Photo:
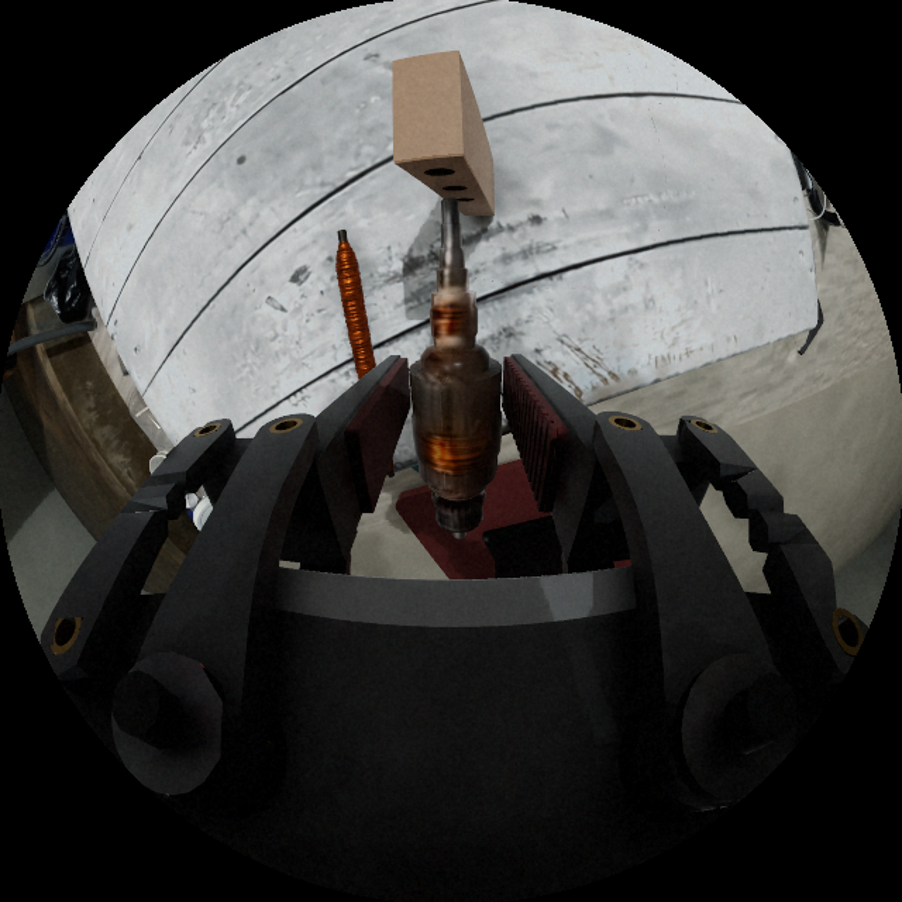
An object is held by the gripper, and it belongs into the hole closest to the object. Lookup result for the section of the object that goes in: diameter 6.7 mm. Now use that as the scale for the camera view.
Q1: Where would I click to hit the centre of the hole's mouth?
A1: (454, 188)
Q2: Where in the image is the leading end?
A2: (449, 199)
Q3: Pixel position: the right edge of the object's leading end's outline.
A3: (459, 198)
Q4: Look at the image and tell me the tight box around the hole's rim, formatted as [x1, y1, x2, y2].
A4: [442, 185, 467, 190]
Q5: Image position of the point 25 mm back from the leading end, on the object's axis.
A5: (452, 270)
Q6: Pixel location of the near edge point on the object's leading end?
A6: (449, 197)
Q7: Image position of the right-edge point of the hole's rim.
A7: (467, 188)
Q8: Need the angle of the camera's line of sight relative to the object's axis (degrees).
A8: 78
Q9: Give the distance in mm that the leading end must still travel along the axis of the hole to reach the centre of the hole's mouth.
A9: 2.9 mm
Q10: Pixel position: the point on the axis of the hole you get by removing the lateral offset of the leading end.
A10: (455, 196)
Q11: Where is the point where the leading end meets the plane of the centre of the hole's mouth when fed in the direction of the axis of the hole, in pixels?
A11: (449, 191)
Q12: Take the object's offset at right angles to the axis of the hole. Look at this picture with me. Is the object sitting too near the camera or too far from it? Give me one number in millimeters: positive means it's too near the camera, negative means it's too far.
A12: -4.3 mm
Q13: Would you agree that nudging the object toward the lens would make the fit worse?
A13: No
